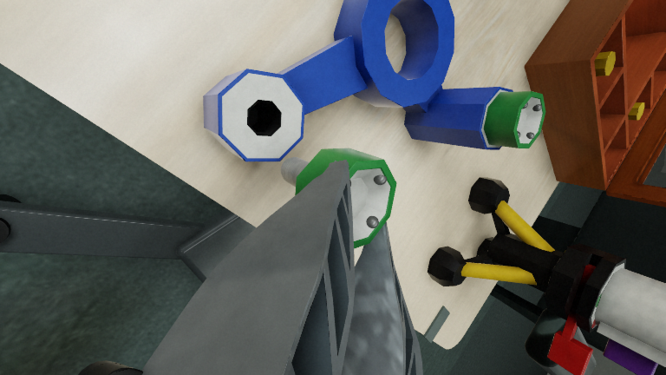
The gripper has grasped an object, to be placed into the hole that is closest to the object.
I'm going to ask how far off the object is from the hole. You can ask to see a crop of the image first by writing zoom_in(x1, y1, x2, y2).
zoom_in(180, 70, 390, 280)
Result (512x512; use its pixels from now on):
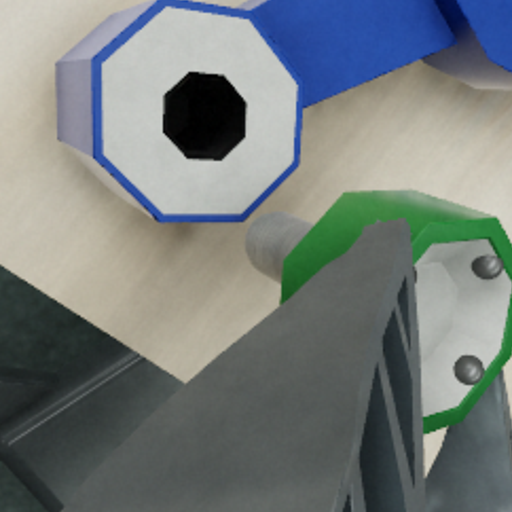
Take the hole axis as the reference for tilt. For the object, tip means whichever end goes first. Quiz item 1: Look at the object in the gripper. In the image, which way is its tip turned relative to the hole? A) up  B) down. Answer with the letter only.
A
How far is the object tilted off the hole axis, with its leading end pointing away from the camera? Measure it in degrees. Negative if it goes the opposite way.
-9
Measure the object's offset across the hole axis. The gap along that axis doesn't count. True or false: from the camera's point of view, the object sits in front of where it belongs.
False
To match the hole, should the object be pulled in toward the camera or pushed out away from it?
Pulled in
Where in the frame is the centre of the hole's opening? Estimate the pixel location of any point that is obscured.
[205, 117]
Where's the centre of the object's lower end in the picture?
[268, 239]
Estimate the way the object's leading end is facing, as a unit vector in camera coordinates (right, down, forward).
[-0.62, -0.32, 0.71]
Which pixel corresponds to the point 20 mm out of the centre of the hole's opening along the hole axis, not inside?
[249, 124]
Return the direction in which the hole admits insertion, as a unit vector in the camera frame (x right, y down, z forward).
[-0.52, -0.25, 0.82]
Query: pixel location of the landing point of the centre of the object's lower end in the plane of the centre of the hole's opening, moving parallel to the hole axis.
[255, 232]
